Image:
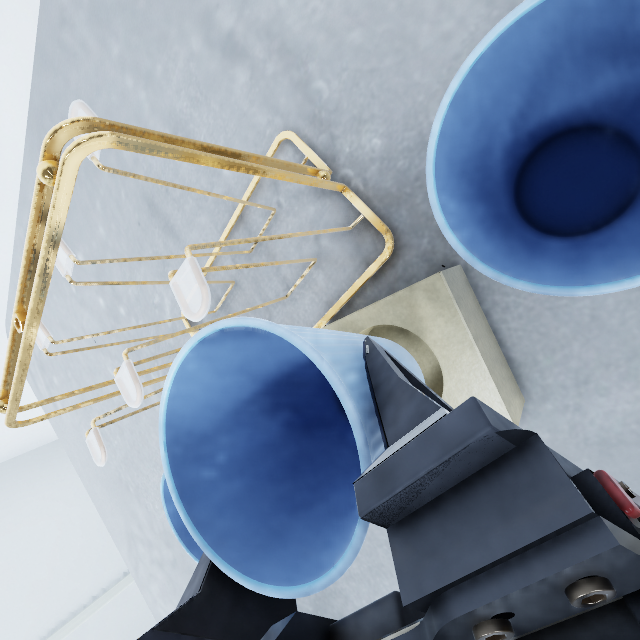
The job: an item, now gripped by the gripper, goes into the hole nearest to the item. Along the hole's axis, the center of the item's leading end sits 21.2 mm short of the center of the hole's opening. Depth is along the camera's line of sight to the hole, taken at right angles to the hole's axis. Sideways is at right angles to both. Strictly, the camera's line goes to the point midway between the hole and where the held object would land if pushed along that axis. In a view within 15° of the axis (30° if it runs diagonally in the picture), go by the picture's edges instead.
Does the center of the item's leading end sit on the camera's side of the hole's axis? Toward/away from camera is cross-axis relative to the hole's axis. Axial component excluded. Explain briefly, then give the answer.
Leading end at (376, 386), hole at (389, 376)
Gap along the axis ≈ 21.2 mm
Pushed straight in, it lands at (391, 374)
Its miss has a component of 2.1 px towards the camera
Scale that way ≈ 1.4 px/mm
Offset = 2.1 / 1.4 = 1.5 mm
Answer: yes
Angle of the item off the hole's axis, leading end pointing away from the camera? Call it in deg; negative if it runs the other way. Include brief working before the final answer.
If it were straight, the item would be seen about 34° from end-on
It's seen about 25° from end-on
Its back end leans 34 - 25 = 9° towards the camera, so its leading end points away from the camera
Answer: +9
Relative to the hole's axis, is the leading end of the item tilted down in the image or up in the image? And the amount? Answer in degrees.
down, 5 deg
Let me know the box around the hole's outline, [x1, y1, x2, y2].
[344, 324, 443, 425]
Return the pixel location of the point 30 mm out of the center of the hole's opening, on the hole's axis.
(367, 394)
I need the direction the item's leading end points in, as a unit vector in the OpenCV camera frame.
[0.52, -0.03, 0.86]
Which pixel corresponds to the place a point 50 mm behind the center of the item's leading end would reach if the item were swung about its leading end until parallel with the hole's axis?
(328, 426)
